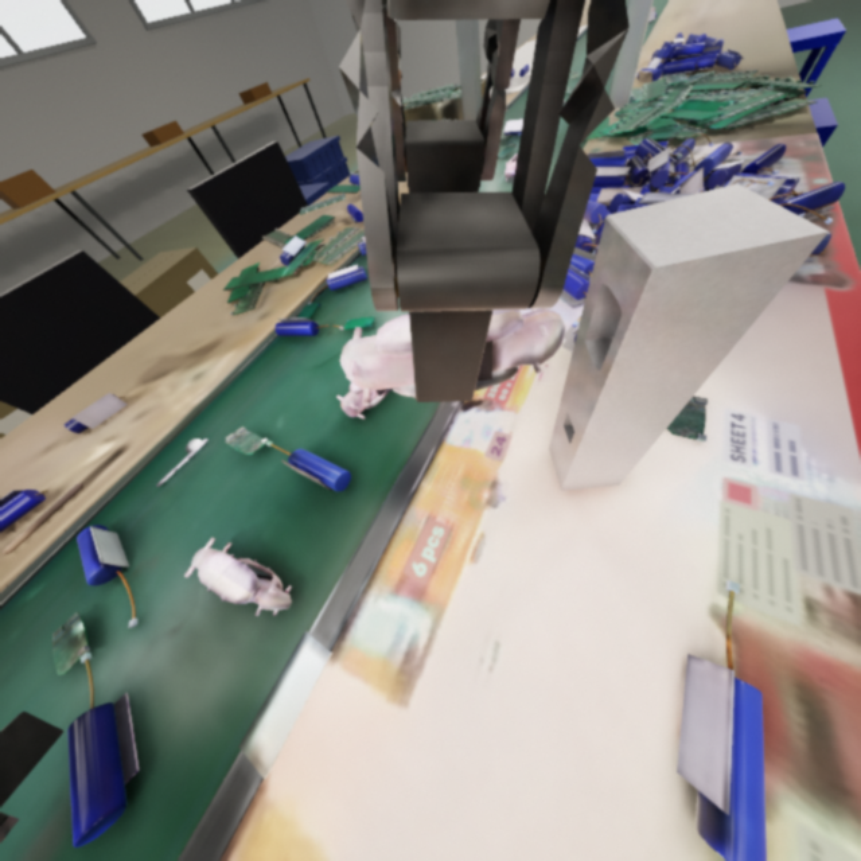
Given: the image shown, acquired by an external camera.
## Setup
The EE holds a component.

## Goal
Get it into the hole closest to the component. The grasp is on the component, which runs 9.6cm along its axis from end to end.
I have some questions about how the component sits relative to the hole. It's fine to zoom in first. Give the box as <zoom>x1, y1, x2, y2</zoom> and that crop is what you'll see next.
<zoom>330, 70, 720, 460</zoom>
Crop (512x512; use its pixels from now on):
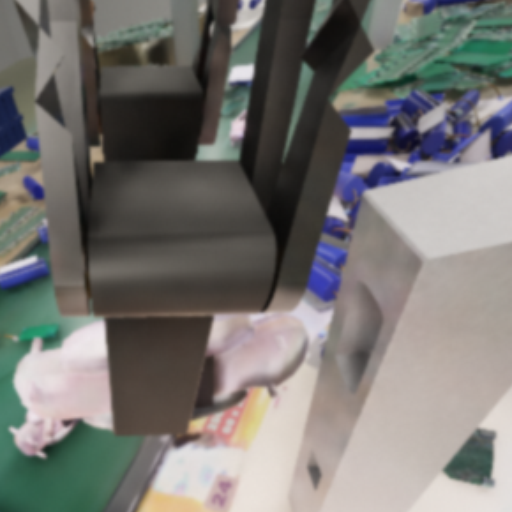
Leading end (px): [305, 348]
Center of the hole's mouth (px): [355, 340]
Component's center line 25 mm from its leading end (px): [225, 360]
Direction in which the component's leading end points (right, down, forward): [0.98, -0.12, -0.13]
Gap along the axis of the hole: 15.6 mm
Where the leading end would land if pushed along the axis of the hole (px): [358, 338]
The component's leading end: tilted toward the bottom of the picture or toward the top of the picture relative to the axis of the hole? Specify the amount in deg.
1.4 degrees down
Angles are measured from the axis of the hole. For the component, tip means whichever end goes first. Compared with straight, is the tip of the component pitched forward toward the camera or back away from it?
The tip is pitched back away from the camera.
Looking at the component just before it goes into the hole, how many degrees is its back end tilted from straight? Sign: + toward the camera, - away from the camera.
+2.1°
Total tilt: 2.5 degrees
